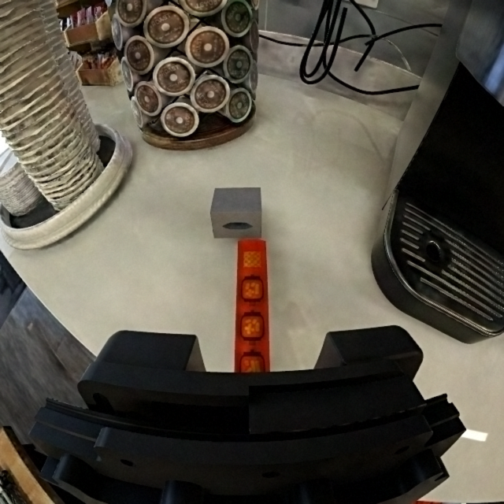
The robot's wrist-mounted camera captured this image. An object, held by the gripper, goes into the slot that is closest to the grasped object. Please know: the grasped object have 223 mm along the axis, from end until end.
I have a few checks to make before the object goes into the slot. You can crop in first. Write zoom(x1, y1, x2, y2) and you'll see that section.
zoom(150, 200, 310, 360)
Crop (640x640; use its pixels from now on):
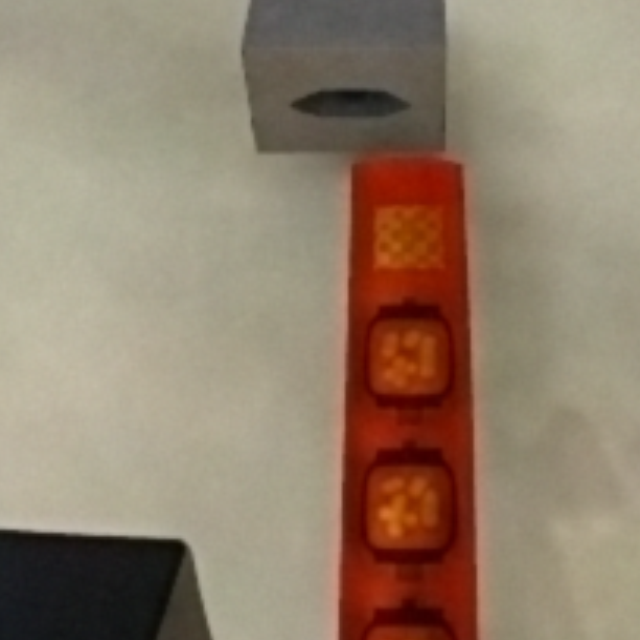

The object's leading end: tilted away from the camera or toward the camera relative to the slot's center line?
toward

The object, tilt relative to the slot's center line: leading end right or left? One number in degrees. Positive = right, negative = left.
-1

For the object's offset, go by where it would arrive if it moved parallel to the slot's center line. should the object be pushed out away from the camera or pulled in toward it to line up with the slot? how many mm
pulled in toward the camera, 9 mm

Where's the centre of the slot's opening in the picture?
(350, 104)

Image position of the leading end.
(407, 162)

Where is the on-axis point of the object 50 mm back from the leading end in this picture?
(408, 396)

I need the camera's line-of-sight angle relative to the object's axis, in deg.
55°

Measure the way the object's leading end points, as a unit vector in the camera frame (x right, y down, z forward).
[0.00, -0.84, 0.54]

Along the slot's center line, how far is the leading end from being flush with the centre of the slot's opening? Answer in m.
0.007 m

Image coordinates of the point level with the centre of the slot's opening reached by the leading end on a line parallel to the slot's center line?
(407, 137)
